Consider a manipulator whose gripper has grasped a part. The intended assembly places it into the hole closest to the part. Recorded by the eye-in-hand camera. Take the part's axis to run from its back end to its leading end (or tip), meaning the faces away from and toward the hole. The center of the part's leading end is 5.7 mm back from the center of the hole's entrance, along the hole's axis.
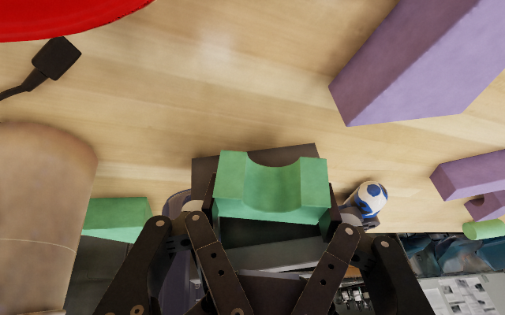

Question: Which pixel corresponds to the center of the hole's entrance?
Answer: [268, 215]
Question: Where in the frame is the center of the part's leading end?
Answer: [267, 198]
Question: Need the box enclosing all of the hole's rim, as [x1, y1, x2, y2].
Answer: [216, 185, 326, 250]
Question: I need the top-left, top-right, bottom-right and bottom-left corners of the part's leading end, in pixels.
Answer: [224, 173], [313, 181], [316, 225], [217, 216]
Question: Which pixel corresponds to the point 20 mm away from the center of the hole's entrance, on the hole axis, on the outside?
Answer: [268, 205]
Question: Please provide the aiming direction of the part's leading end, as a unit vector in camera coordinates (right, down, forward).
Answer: [-0.03, 0.53, 0.85]
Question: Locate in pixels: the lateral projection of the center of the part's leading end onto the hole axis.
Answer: [268, 212]
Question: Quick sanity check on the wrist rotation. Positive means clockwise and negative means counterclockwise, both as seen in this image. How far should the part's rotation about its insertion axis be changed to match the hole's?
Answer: -12°
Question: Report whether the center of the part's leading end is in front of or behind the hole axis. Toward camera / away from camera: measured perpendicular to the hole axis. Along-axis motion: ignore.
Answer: behind
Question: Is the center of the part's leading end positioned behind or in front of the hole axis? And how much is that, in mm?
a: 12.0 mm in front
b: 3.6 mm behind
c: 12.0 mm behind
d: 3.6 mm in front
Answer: c
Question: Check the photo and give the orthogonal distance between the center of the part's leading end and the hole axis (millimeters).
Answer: 12.0
